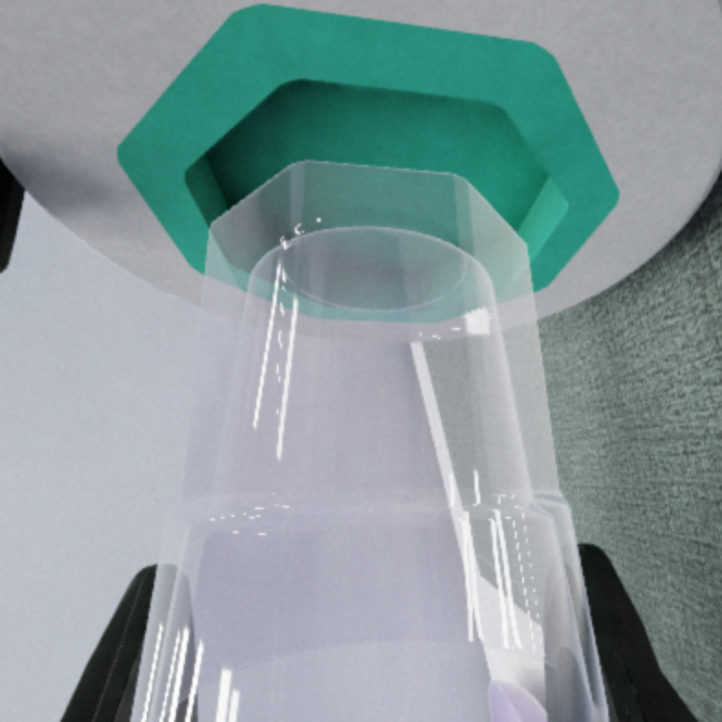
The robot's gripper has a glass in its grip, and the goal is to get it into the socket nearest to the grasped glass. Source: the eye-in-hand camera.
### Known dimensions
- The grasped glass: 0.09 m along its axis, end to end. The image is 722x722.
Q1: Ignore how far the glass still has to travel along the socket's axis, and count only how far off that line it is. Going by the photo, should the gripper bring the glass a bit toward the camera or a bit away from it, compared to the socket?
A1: A bit toward the camera, 8.0 mm.

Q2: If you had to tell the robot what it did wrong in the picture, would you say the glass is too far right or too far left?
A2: I'd say it's too far left.

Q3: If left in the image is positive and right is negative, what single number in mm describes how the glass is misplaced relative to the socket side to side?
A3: +2.1 mm

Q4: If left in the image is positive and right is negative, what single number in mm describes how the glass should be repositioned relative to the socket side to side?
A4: -2.1 mm
